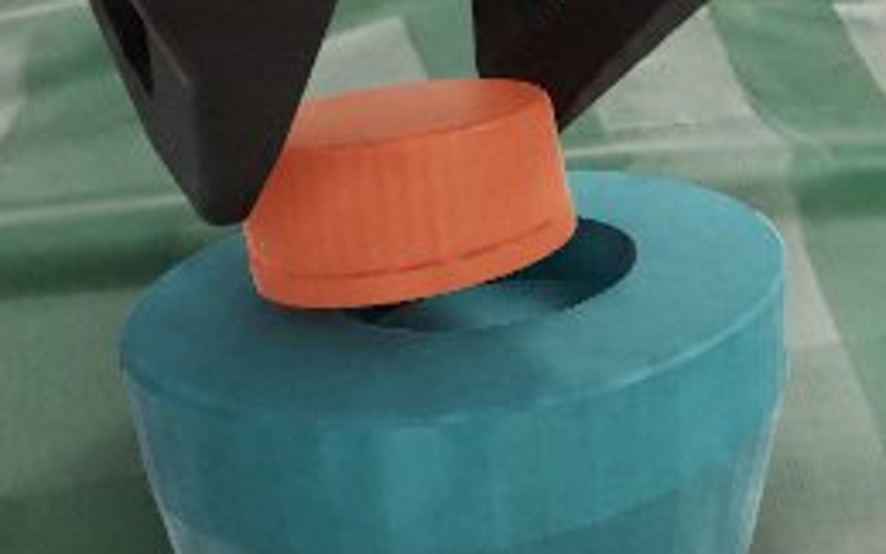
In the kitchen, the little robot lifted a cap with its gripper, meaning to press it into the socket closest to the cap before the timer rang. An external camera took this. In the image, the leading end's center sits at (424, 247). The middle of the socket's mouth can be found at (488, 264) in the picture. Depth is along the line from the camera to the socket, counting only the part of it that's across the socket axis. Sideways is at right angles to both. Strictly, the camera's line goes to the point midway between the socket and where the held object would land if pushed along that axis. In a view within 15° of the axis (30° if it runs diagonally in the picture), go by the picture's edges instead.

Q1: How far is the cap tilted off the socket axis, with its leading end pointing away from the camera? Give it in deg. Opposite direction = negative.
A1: -4

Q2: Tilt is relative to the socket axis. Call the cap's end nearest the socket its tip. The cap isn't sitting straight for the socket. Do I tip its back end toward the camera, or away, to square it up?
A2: Toward

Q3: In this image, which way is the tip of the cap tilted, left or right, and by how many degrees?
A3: Right, 4 degrees

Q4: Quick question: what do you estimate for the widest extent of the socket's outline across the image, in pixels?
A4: 317

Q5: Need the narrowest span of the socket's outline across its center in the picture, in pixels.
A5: 111

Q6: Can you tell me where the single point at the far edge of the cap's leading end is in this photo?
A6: (423, 207)

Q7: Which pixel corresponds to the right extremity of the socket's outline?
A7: (635, 244)

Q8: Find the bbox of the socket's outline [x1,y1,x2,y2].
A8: [323, 212, 637, 330]

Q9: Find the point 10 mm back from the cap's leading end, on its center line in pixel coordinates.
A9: (407, 164)

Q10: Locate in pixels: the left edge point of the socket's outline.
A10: (322, 286)

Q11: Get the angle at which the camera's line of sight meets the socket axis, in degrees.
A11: 67

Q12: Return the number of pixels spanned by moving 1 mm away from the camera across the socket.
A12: 3.2

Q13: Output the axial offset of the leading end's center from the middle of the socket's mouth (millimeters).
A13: 3.5

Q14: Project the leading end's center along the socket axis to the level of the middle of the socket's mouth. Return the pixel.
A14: (428, 275)

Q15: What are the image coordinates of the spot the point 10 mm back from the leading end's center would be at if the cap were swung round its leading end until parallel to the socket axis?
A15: (414, 165)
